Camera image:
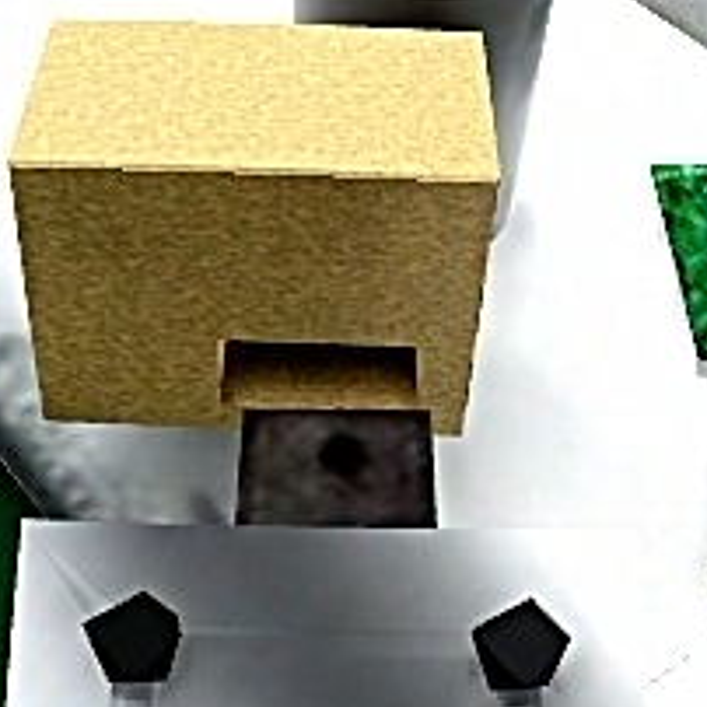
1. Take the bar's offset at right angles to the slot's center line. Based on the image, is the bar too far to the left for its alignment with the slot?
No

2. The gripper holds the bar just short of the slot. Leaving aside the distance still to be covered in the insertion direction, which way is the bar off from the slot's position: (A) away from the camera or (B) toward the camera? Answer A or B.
B

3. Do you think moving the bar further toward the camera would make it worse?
Yes

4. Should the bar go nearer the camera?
No
